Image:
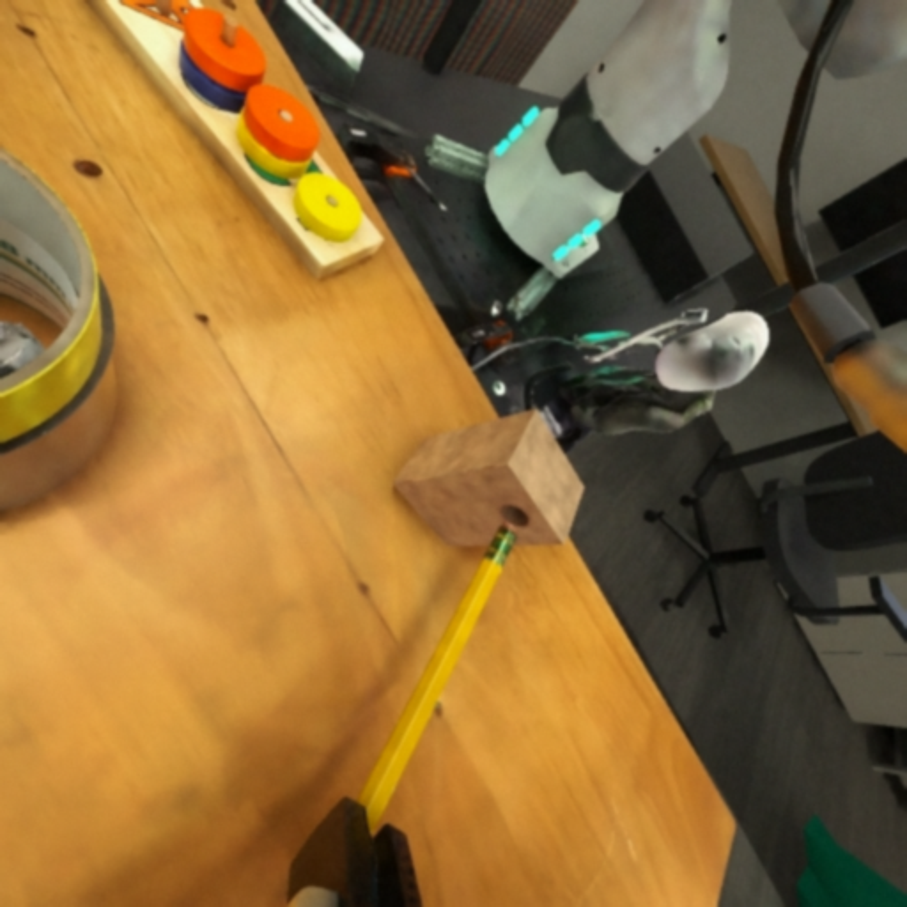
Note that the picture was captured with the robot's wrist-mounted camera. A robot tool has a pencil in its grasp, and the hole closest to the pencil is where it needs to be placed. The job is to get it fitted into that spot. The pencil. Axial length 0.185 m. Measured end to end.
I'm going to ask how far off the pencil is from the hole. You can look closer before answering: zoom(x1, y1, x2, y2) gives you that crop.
zoom(410, 440, 590, 620)
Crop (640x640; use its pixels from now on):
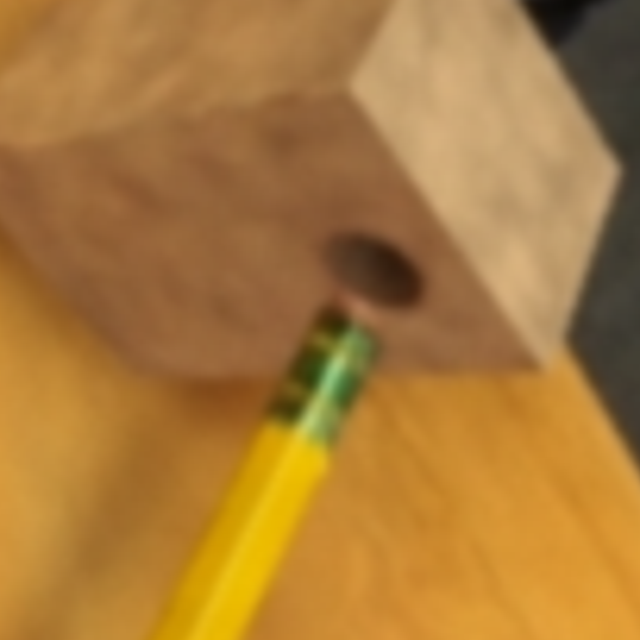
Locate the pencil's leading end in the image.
(360, 304)
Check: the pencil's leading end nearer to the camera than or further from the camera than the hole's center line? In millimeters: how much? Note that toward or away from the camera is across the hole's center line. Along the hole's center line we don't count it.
9.2 mm nearer
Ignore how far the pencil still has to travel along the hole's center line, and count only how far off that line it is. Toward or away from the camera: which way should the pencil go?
Away from the camera
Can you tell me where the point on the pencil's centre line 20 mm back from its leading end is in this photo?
(286, 451)
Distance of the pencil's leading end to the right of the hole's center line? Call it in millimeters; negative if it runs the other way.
0.4
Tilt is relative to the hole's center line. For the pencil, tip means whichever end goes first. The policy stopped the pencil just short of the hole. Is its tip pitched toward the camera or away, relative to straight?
Its tip is pitched toward the camera.
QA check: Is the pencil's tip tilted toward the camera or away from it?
The tip is tilted 4° toward the camera.
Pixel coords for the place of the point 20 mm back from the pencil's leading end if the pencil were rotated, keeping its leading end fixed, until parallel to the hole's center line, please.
(295, 449)
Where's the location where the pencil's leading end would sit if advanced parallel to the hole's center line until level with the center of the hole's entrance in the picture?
(393, 233)
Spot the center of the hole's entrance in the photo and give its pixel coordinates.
(372, 271)
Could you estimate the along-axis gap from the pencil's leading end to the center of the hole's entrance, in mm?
10.9
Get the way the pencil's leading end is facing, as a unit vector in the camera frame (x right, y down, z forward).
[0.47, -0.70, 0.54]
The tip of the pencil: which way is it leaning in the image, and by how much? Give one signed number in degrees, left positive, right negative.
-2°
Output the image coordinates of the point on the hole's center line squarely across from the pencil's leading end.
(340, 341)
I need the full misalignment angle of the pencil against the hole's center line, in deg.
5
